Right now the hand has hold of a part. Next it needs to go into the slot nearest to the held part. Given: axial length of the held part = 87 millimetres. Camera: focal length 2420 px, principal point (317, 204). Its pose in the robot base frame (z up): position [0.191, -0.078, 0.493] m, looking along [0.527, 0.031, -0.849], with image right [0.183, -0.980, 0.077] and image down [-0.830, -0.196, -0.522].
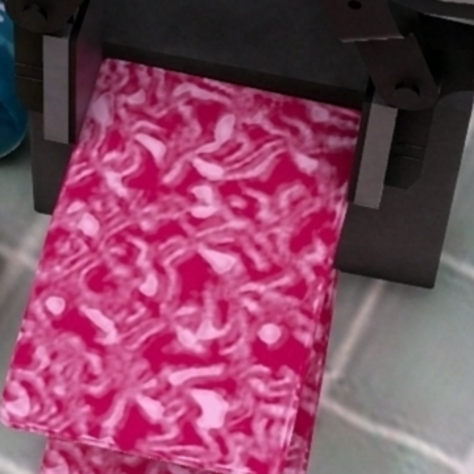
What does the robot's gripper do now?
Move the part 8.7 mm to the right and 5.1 mm further from the camera. Then push it straight in.
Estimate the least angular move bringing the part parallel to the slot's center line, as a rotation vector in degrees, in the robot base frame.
[0, 2, 1]
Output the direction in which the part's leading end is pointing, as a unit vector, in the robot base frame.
[1.00, -0.02, 0.03]
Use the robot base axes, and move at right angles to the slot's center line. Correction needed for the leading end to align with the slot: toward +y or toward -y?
-y
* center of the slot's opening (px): (275, 93)
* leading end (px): (234, 83)
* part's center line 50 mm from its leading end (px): (179, 289)
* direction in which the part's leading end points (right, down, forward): [0.20, -0.84, 0.50]
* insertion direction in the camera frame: [0.18, -0.83, 0.53]
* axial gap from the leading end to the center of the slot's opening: 3.3 mm
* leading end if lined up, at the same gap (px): (272, 106)
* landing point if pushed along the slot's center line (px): (237, 70)
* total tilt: 2°
